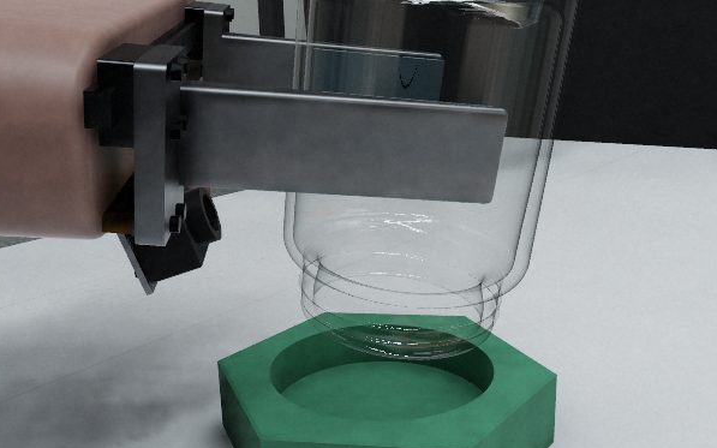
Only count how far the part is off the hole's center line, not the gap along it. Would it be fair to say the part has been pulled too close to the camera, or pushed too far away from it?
pushed
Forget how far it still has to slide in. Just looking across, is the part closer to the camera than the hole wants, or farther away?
farther away
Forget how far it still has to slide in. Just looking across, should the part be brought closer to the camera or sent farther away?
closer
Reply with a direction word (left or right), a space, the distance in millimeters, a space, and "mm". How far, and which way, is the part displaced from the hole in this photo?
right 4.9 mm
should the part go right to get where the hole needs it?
no
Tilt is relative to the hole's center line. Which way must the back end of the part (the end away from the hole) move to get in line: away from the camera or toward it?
Away from the camera
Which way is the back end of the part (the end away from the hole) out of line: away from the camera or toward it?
Toward it
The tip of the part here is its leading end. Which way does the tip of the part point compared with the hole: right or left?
Left
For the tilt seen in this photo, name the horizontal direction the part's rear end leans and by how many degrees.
Right, 7.5°
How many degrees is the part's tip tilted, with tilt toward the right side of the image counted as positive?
-7.5°
